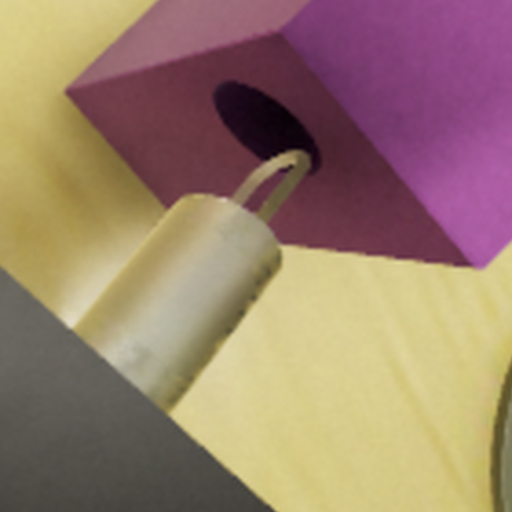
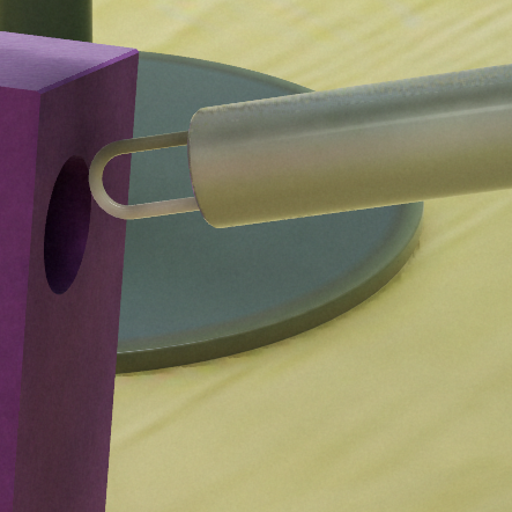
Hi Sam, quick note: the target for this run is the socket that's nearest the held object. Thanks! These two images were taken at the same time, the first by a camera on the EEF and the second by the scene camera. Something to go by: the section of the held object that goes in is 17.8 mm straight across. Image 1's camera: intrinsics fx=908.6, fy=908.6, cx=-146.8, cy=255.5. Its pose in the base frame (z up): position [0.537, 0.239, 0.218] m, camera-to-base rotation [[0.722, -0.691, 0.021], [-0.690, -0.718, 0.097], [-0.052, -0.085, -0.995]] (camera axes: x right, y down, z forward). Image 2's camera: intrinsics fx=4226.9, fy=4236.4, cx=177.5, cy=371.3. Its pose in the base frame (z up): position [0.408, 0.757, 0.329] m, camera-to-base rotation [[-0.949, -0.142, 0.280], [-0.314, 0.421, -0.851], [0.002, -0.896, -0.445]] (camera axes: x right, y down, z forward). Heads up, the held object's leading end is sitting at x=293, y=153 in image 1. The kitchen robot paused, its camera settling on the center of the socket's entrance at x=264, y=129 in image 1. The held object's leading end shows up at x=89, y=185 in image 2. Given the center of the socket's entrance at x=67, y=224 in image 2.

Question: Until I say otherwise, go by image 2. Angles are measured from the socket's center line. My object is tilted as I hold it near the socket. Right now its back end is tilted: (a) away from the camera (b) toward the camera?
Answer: b
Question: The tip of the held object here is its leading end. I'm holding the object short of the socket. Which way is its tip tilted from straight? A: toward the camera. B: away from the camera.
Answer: B
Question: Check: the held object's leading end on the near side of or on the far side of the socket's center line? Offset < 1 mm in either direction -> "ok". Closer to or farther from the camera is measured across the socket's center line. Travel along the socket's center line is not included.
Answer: Far side
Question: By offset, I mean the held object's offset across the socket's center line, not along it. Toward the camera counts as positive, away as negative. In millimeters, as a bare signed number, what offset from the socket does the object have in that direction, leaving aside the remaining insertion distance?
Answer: -2.7
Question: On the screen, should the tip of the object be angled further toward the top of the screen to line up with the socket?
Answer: Yes
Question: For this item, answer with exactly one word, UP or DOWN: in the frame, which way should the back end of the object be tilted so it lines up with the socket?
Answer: DOWN
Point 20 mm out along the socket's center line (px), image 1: x=176, y=215
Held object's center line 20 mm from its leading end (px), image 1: x=222, y=242
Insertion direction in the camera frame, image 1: [0.72, -0.69, 0.02]
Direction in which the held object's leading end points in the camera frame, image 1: [0.66, -0.70, 0.28]
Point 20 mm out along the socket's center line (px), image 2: x=196, y=242
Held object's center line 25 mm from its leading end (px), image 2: x=248, y=162
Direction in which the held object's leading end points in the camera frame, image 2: [-0.94, 0.12, 0.32]
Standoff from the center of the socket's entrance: 1.6 mm
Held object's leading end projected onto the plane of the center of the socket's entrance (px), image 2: x=79, y=183
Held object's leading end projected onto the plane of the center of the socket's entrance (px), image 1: x=300, y=146
